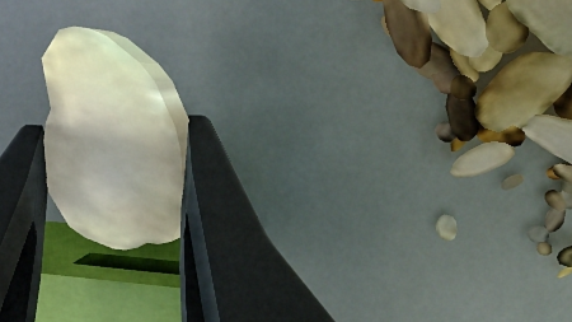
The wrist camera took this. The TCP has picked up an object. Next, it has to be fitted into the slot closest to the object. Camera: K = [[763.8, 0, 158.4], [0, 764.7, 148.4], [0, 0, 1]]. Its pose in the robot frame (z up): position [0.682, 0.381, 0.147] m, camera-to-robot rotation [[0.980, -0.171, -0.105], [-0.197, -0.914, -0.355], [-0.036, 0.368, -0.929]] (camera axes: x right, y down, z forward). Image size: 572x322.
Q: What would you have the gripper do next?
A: Shift the object 1.6 mm to the right and 3.0 mm further from the camera. Then push it straight in.
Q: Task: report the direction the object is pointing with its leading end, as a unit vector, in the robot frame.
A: [-0.13, -0.92, -0.38]
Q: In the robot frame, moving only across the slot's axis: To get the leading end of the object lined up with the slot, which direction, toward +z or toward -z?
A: -z
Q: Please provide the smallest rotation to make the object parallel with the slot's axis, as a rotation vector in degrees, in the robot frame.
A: [-1, 0, 0]
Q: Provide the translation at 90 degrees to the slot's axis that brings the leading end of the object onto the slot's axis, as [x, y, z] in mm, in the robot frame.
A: [1.3, 1.0, -2.9]
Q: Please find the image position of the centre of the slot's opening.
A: (140, 264)
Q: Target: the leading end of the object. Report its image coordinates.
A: (129, 247)
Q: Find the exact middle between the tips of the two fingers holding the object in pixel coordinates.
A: (115, 145)
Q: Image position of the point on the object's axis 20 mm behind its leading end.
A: (117, 169)
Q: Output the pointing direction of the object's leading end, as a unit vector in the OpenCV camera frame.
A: [0.07, 0.72, 0.69]
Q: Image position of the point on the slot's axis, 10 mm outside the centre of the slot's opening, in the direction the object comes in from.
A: (135, 229)
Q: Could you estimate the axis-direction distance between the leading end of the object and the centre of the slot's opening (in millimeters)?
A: 9.0
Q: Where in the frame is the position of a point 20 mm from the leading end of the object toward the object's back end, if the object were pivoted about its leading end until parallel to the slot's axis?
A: (116, 167)
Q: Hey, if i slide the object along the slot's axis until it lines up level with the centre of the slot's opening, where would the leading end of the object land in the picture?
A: (134, 277)
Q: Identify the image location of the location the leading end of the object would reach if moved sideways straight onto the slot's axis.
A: (136, 233)
